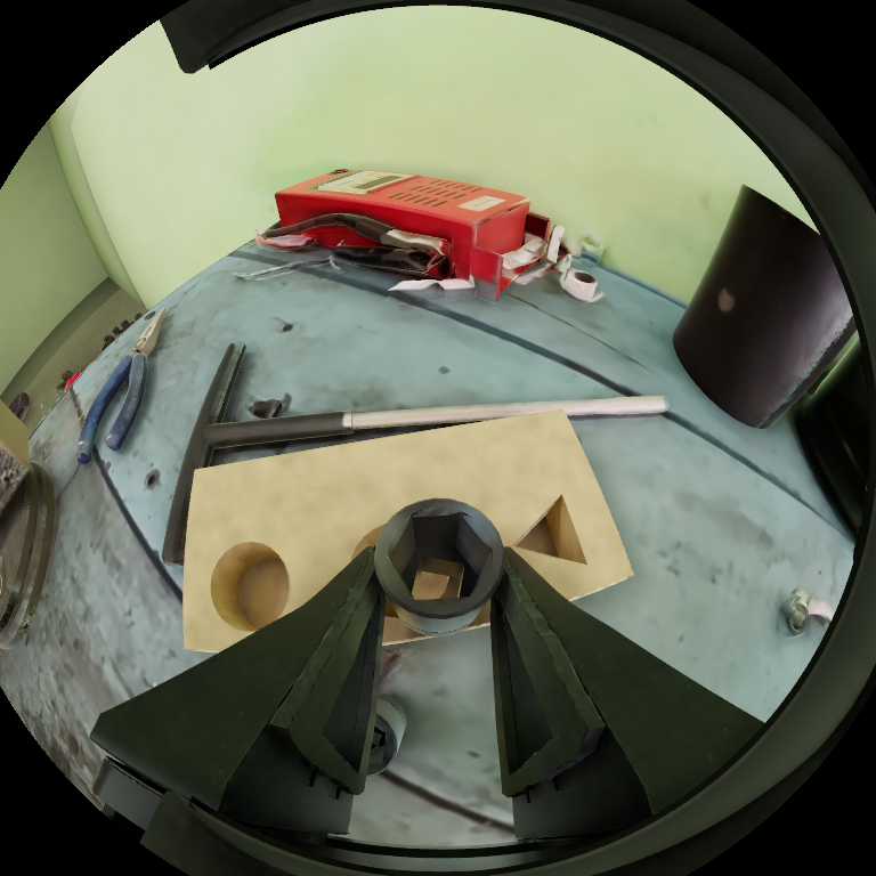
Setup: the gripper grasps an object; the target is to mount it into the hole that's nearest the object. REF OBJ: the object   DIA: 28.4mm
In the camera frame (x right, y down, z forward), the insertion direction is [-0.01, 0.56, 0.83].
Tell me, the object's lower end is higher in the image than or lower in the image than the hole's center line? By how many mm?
Lower, 9 mm
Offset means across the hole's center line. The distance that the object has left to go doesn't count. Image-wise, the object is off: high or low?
Low
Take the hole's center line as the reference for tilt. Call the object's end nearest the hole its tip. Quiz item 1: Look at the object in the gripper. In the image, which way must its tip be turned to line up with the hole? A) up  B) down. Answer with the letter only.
A
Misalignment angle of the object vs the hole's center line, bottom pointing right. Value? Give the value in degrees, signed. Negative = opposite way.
0
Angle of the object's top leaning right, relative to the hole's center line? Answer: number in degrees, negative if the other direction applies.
0
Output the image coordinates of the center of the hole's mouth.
(399, 568)
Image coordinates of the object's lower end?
(437, 593)
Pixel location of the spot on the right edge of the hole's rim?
(450, 569)
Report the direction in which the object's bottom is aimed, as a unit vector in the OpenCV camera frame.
[-0.01, 0.63, 0.78]
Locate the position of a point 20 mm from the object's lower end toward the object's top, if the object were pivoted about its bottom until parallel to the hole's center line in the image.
(438, 582)
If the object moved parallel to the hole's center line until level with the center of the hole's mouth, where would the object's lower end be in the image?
(437, 595)
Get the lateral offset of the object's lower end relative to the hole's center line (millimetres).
16 mm
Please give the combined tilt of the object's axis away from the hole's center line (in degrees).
5°
